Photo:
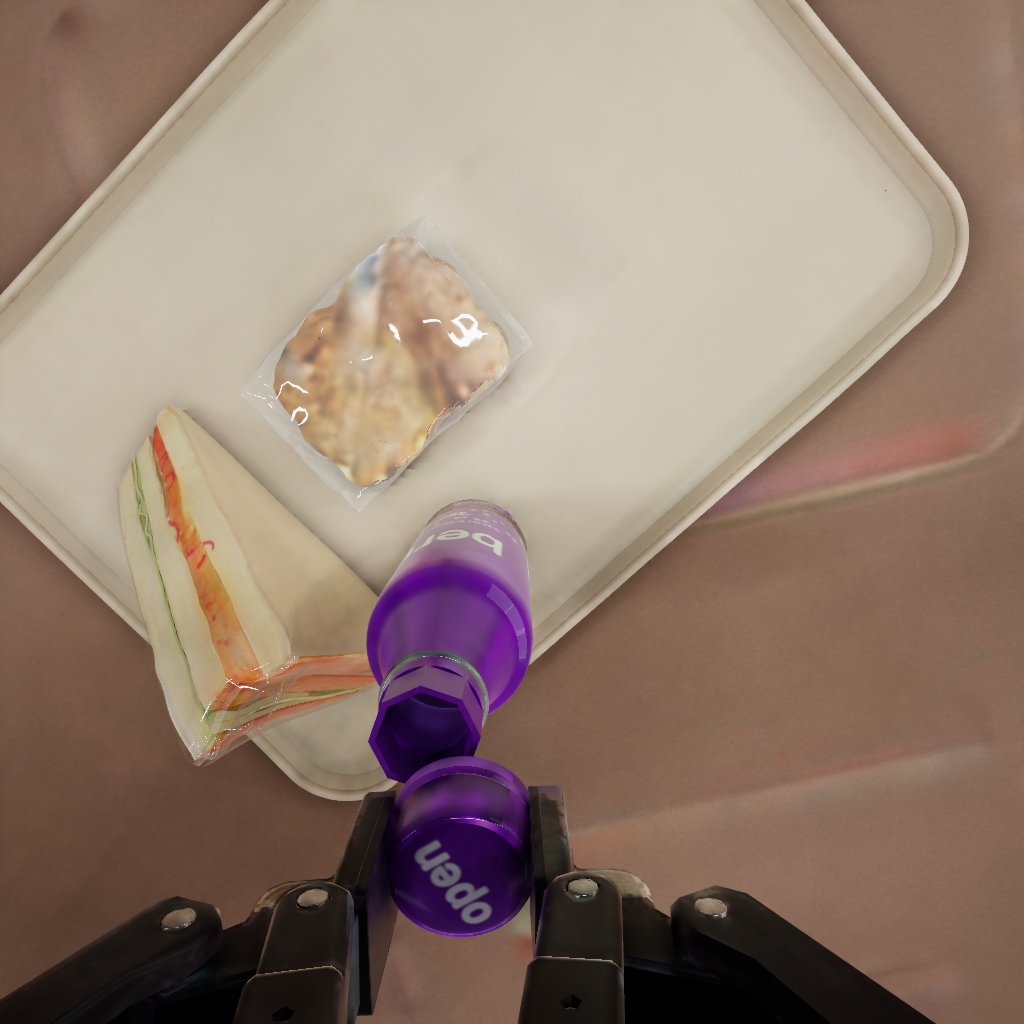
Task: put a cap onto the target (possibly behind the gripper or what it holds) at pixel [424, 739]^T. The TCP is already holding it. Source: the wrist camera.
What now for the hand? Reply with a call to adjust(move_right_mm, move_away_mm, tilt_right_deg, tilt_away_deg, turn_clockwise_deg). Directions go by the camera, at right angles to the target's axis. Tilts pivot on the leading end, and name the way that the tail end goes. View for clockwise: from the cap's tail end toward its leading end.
adjust(-11.3, -11.5, -2, -5, 0)

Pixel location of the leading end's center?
[464, 818]

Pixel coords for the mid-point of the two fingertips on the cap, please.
[465, 836]

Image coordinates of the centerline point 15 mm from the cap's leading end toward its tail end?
[460, 870]

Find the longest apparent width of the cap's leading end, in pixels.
142 px

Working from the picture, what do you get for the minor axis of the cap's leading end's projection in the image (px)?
121 px

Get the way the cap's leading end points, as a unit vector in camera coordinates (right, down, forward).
[-0.01, -0.26, 0.96]

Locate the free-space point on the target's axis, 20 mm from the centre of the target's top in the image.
[411, 788]

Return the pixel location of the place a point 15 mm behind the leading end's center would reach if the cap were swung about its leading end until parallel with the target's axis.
[459, 863]

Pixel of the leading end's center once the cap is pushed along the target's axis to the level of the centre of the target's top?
[467, 797]
